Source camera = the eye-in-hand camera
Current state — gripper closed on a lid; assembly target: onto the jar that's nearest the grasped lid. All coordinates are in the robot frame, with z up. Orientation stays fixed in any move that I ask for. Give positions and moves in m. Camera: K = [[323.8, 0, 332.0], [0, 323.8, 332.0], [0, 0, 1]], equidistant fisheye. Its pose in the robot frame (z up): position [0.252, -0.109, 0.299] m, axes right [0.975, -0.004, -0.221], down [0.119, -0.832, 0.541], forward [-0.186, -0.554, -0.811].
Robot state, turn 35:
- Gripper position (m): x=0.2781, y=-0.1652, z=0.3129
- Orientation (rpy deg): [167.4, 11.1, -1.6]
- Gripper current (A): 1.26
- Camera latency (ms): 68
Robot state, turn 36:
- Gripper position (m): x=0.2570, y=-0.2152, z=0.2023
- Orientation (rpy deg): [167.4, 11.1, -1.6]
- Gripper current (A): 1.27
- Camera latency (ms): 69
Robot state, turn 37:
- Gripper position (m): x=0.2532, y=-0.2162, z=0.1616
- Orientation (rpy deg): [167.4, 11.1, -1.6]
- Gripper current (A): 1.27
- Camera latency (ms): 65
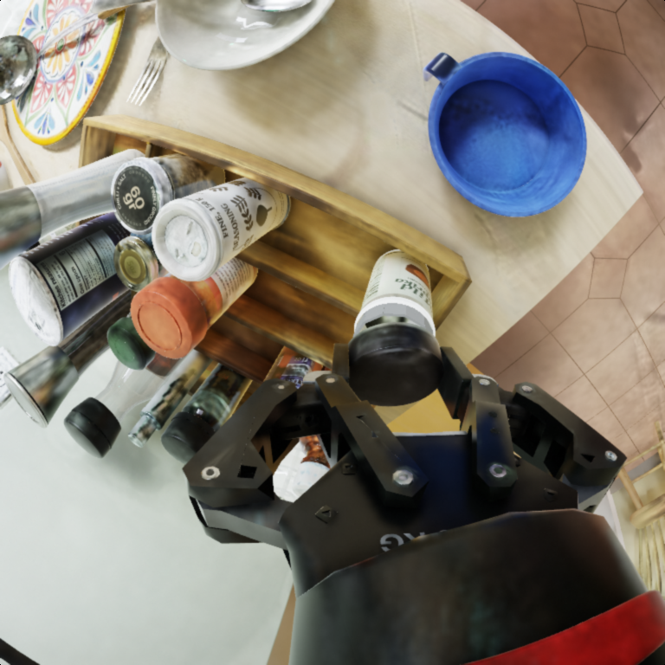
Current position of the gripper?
x=0.2532, y=-0.2162, z=0.1616
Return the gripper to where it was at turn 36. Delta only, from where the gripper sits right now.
x=0.0038, y=0.0010, z=0.0407
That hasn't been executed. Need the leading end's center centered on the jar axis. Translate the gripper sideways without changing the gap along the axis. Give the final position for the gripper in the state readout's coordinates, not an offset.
x=0.2529, y=-0.2166, z=0.1616
